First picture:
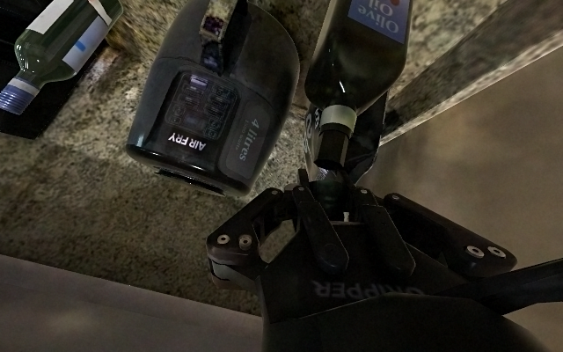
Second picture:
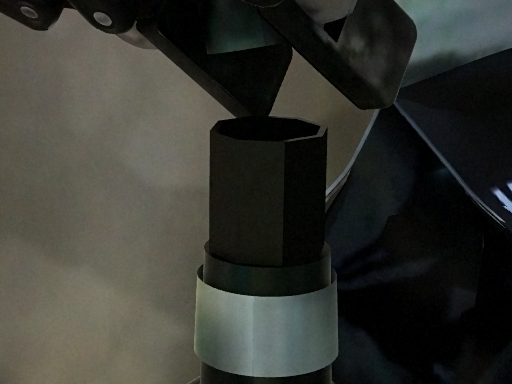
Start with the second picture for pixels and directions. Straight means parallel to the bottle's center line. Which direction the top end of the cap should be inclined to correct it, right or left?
It should be inclined to the right.
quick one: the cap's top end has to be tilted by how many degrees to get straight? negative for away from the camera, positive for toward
+7°
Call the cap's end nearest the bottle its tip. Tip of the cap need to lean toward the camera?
No
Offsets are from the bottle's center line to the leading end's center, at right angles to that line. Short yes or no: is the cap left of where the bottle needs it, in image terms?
No
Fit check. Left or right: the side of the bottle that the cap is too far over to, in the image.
Right
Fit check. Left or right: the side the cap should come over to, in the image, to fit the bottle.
Left
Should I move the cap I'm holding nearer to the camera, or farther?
I should move it nearer.
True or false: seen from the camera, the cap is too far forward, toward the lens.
False
